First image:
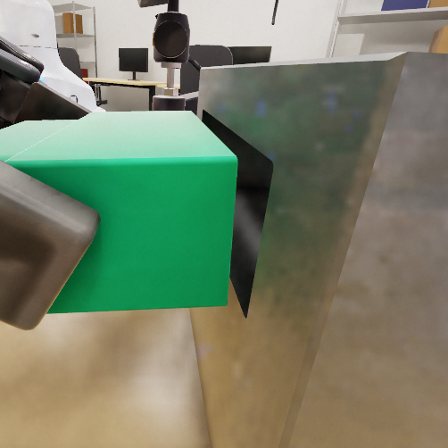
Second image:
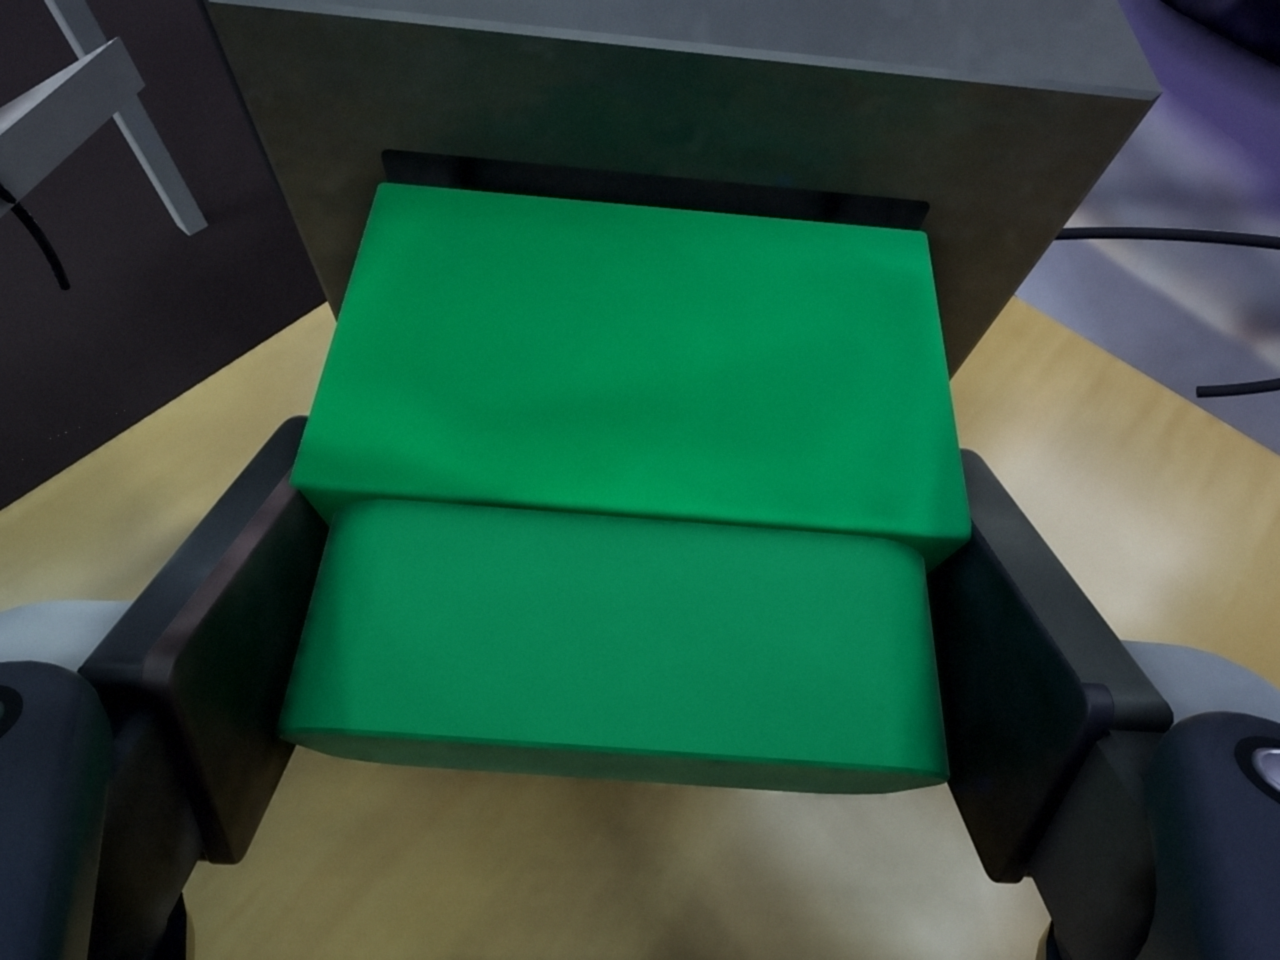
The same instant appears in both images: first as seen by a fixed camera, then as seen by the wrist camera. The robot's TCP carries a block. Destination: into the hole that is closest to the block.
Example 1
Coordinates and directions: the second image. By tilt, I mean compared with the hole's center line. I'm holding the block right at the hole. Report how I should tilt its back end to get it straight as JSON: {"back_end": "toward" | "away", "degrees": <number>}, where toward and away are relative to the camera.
{"back_end": "toward", "degrees": 3}
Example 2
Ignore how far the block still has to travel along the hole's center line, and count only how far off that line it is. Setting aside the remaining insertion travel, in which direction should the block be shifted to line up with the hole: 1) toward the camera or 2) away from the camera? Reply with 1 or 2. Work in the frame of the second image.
2
